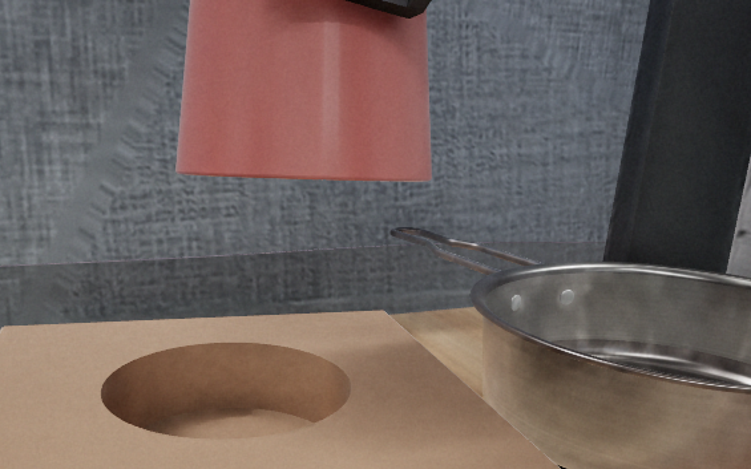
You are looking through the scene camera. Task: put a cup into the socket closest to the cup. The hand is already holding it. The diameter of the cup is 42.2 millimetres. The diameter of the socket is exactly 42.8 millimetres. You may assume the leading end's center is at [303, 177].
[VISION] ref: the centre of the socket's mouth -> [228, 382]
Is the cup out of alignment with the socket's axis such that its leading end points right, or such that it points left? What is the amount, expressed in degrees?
left, 1 degree
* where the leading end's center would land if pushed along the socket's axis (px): [300, 372]
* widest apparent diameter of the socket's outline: 250 px
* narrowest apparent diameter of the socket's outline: 96 px
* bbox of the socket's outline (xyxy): [101, 342, 351, 438]
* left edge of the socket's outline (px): [103, 382]
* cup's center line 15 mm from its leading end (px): [306, 83]
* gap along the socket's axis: 35.0 mm
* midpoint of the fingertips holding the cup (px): [295, 31]
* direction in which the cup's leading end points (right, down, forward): [-0.03, 0.98, 0.21]

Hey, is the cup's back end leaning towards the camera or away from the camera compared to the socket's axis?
away

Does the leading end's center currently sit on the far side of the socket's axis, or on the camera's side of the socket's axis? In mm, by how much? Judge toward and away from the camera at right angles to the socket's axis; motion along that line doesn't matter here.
far side, 4.7 mm
